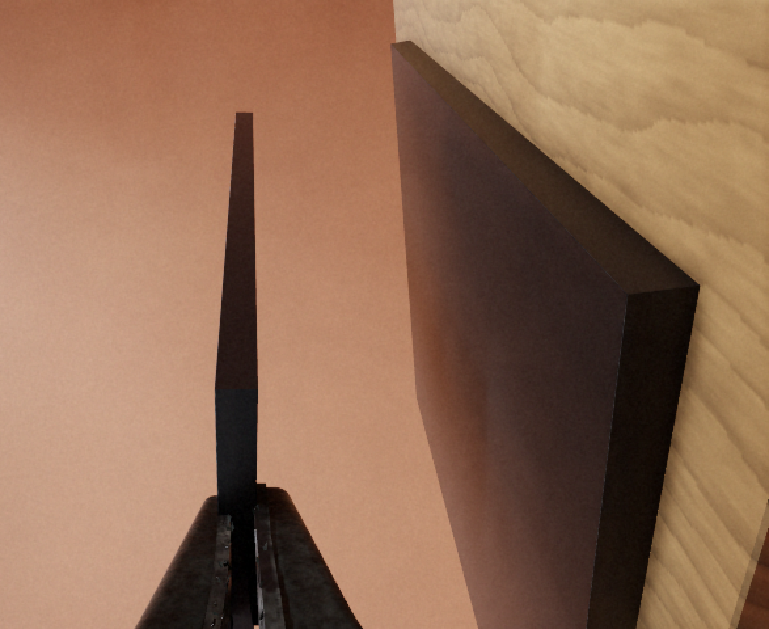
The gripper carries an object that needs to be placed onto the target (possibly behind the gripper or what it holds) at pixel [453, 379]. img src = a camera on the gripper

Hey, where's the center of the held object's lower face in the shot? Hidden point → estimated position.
(252, 407)
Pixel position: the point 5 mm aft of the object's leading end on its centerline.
(231, 407)
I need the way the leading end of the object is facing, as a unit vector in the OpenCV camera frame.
[1.00, 0.01, 0.03]
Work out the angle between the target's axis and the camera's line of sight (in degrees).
81°
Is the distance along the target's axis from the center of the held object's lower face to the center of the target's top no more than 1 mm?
no
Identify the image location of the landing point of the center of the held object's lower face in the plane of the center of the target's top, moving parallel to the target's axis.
(439, 385)
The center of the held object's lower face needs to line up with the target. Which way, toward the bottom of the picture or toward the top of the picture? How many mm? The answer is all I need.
up, 1 mm
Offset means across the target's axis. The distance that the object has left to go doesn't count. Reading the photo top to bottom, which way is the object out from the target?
Toward the bottom
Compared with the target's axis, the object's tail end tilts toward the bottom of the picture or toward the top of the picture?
up
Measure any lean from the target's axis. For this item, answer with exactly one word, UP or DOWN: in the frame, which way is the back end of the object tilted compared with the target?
UP
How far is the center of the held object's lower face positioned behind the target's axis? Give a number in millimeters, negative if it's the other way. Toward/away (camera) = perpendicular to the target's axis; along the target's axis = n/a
+23
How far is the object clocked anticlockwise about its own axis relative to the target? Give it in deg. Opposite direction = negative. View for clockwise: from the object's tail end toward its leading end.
-1
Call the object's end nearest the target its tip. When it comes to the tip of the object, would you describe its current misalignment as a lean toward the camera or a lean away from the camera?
Away
